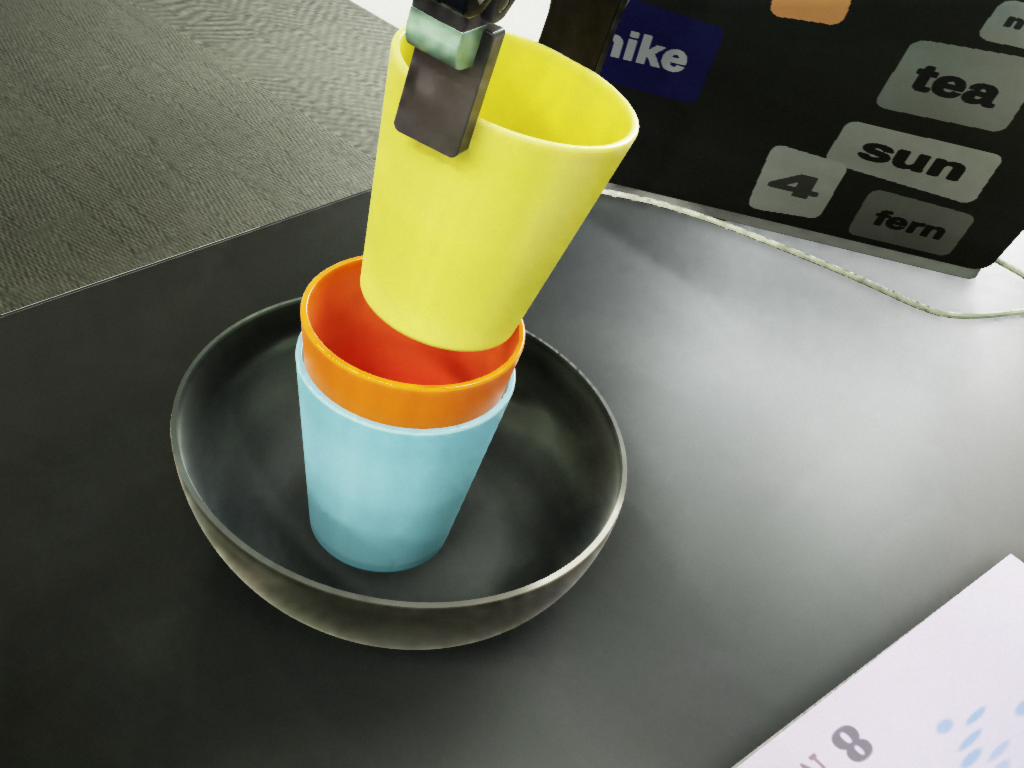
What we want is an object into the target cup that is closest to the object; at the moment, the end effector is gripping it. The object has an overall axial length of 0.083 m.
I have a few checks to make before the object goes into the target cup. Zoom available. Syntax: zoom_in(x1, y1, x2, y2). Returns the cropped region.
zoom_in(190, 0, 710, 520)
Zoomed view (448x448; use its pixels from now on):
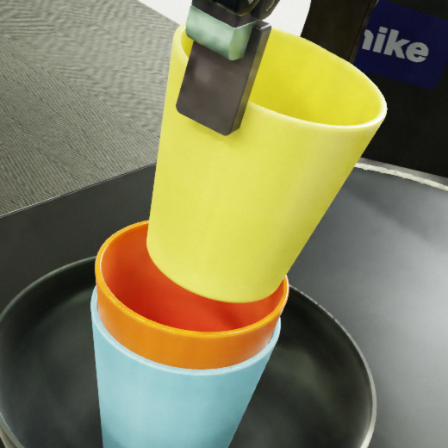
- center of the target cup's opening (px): (194, 272)
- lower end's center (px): (213, 261)
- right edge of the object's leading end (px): (279, 281)
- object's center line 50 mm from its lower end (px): (253, 152)
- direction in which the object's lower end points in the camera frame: [-0.33, 0.76, 0.57]
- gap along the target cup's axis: 0.75 cm
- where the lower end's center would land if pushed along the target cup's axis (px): (210, 276)
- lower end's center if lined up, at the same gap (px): (196, 256)
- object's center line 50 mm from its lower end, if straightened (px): (234, 150)

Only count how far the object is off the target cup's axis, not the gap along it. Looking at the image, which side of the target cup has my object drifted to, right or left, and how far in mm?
Right, 6.7 mm

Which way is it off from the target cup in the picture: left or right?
Right

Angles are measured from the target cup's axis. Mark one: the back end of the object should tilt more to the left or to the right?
left

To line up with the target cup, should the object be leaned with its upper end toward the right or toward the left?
Its upper end should be leaned toward the left.

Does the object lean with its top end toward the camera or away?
away

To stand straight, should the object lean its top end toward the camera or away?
toward
